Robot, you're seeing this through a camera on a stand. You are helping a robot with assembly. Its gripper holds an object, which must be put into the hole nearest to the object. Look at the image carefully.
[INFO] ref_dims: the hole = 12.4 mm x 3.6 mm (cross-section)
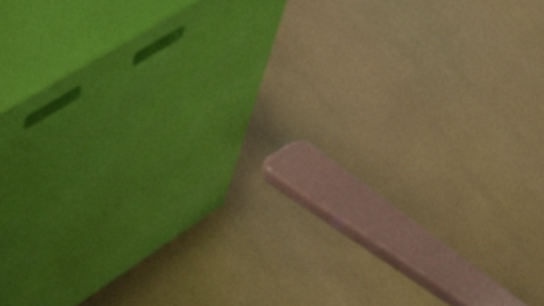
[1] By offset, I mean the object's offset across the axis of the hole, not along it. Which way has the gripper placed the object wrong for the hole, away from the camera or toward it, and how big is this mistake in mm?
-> Away from the camera, 3 mm.

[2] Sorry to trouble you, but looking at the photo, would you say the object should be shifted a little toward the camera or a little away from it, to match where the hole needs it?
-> toward

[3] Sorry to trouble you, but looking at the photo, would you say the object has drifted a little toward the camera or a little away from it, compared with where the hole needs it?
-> away

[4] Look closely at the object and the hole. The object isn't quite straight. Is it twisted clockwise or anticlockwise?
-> clockwise

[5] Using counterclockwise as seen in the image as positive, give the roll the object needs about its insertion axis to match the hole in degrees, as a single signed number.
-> 5

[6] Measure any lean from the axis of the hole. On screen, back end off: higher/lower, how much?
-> Higher, 6°

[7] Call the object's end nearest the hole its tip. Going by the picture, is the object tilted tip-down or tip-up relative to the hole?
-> tip-down

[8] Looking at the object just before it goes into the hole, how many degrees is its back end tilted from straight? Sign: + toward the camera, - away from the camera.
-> +5°

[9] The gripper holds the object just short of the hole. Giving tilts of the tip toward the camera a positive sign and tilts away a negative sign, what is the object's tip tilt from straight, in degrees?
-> -5°

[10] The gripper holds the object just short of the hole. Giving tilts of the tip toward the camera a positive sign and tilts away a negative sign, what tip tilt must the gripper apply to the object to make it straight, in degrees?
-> +5°
